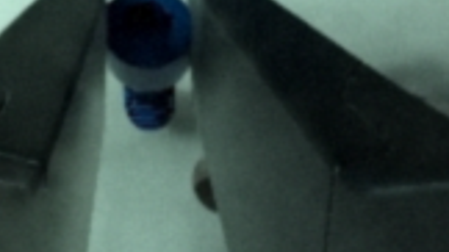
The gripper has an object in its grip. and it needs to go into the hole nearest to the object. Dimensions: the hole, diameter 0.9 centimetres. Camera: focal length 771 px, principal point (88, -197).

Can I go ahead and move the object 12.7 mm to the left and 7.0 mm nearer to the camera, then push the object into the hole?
No. That move goes the wrong way. Move the object 12.7 mm to the right and 7.0 mm nearer to the camera. Then slide it straight in.
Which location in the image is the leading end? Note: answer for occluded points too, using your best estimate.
(149, 105)
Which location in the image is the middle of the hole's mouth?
(222, 181)
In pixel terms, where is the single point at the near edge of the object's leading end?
(145, 131)
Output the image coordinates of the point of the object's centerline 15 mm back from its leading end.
(148, 65)
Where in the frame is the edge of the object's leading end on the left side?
(124, 101)
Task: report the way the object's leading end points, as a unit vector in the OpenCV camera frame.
[0.07, 0.68, 0.73]
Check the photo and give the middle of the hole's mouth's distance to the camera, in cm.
13.7 cm
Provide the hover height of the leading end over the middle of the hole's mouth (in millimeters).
6.8
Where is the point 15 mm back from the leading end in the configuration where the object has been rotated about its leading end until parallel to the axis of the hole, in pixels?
(150, 68)
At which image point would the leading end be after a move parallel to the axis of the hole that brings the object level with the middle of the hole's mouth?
(149, 120)
